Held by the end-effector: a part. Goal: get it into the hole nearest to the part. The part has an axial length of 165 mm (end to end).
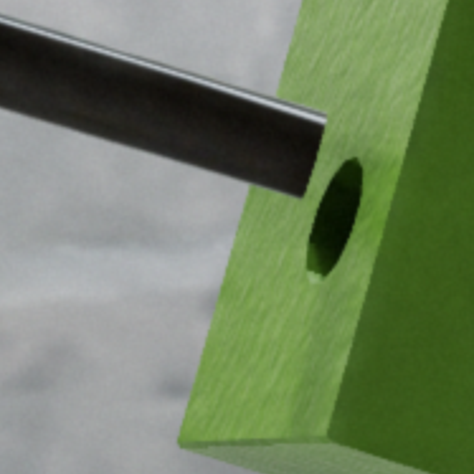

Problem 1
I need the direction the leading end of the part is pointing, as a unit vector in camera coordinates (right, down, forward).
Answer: [0.95, 0.27, 0.18]
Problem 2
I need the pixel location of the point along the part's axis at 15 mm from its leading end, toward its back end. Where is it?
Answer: (121, 97)
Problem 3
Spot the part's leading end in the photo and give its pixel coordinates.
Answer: (314, 156)
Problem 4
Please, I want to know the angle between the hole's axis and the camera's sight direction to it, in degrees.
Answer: 73 degrees
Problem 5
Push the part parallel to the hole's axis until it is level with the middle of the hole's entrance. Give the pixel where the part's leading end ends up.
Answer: (356, 171)
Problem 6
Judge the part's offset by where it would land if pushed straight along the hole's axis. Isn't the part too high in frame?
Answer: Yes
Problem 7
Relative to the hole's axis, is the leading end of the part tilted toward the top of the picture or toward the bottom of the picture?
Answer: up
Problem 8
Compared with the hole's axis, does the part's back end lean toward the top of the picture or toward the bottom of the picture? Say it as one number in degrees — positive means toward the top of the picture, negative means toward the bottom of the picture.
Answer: -3
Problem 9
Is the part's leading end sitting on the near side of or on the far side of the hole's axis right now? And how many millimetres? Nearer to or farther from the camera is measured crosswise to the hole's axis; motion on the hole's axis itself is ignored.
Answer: near side, 1.3 mm
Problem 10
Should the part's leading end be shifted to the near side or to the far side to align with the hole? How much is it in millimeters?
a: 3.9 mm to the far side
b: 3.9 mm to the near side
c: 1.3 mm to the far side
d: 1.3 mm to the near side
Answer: c
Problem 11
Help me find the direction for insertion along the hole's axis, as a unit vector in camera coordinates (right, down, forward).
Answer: [0.88, 0.27, 0.40]
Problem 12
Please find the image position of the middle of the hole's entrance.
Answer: (333, 220)
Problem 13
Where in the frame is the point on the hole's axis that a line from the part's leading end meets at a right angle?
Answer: (292, 206)
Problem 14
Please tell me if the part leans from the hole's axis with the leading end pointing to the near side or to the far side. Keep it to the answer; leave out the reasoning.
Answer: near side
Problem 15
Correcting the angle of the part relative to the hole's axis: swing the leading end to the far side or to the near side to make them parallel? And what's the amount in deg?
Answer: far side, 13 degrees
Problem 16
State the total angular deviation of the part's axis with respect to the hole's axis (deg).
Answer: 13 degrees
